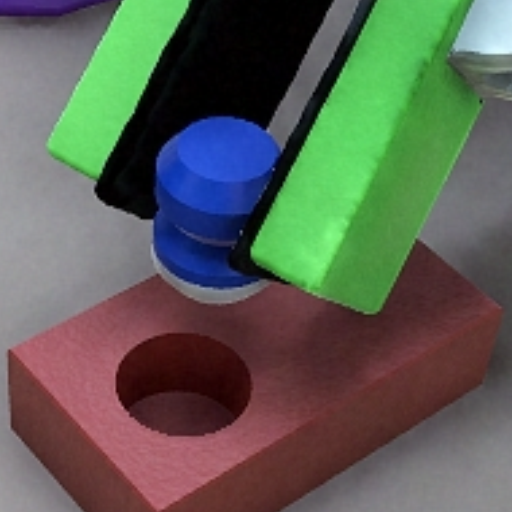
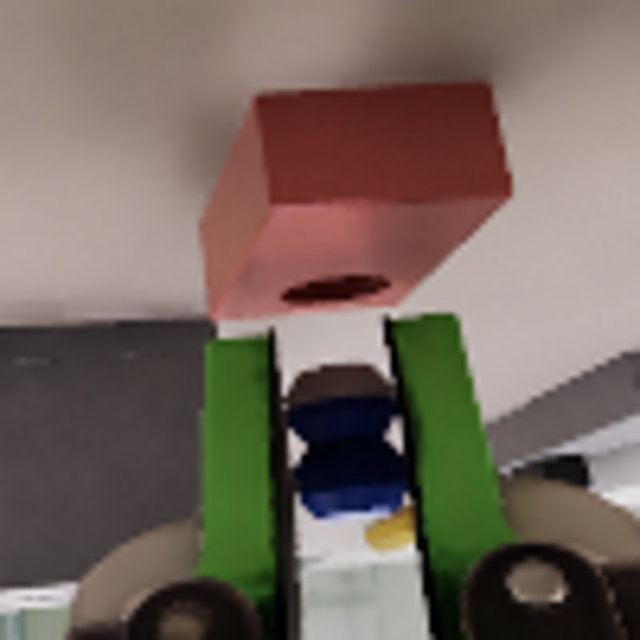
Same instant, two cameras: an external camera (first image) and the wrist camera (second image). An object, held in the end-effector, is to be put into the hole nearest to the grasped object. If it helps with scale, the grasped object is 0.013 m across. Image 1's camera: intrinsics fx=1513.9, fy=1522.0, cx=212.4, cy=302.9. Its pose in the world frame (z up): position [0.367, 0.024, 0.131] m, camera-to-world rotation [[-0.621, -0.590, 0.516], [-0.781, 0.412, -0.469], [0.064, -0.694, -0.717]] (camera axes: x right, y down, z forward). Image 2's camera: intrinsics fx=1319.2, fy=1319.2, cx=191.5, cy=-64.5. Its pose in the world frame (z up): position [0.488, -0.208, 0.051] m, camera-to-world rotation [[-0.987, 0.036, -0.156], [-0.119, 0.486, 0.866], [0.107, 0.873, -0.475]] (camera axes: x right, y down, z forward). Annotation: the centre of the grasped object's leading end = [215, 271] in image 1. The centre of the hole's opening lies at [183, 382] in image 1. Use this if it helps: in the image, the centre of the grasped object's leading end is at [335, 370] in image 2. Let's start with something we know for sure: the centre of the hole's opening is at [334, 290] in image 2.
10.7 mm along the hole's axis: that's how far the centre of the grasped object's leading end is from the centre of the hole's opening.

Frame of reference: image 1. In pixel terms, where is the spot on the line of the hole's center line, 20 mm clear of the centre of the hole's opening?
[194, 242]

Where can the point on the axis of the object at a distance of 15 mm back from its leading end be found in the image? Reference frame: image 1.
[226, 157]

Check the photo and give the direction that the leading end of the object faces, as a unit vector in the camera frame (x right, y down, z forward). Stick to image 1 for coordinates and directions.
[-0.07, 0.70, 0.71]

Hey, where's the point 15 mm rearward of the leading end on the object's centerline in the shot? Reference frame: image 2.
[356, 506]

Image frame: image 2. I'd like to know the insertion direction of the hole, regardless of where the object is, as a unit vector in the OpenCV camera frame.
[-0.11, -0.87, 0.48]

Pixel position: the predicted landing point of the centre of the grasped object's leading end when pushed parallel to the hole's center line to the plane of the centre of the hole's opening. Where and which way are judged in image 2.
[321, 281]

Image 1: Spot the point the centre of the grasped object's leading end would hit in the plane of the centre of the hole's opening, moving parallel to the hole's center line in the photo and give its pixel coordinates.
[208, 342]

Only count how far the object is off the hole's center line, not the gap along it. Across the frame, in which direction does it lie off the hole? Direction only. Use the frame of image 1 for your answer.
right

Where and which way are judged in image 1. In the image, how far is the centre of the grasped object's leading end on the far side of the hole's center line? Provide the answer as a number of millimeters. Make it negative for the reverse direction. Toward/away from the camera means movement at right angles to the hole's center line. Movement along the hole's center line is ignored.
5.9

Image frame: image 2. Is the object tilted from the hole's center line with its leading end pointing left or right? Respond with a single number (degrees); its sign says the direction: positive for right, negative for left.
0

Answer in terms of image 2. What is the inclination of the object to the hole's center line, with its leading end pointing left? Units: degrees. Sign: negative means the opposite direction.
0
